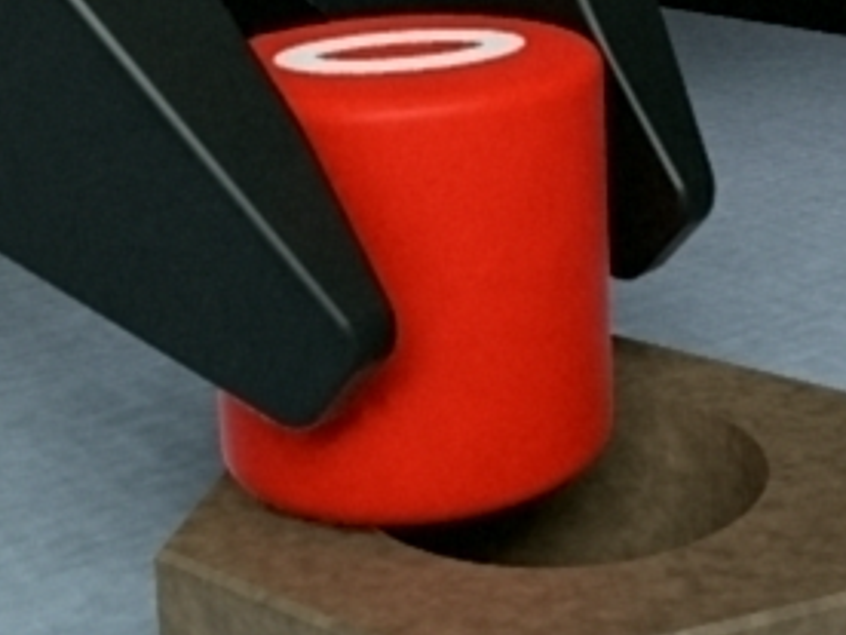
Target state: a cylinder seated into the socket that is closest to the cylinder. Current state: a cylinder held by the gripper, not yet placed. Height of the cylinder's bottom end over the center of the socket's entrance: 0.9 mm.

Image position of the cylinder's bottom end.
(421, 439)
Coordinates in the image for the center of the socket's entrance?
(561, 469)
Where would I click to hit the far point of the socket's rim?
(551, 391)
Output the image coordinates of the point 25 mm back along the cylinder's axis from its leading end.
(404, 110)
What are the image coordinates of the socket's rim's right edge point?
(766, 457)
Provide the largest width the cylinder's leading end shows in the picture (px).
392 px
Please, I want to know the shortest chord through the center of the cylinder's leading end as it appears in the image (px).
167 px
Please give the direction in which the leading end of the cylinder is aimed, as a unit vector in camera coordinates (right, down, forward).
[0.02, 0.98, 0.20]
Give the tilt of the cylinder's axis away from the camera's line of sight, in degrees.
65.2 degrees
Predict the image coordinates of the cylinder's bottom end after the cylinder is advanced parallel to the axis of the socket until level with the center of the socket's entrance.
(421, 450)
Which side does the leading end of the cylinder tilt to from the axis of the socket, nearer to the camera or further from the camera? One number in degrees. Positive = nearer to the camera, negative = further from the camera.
-1.9
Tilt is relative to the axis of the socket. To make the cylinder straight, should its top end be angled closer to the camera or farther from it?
It should be angled farther from the camera.
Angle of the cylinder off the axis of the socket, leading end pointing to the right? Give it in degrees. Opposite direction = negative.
0.5
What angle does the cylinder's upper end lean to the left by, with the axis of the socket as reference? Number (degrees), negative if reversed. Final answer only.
0.5
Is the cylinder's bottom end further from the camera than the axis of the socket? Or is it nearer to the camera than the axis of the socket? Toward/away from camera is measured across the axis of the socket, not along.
further
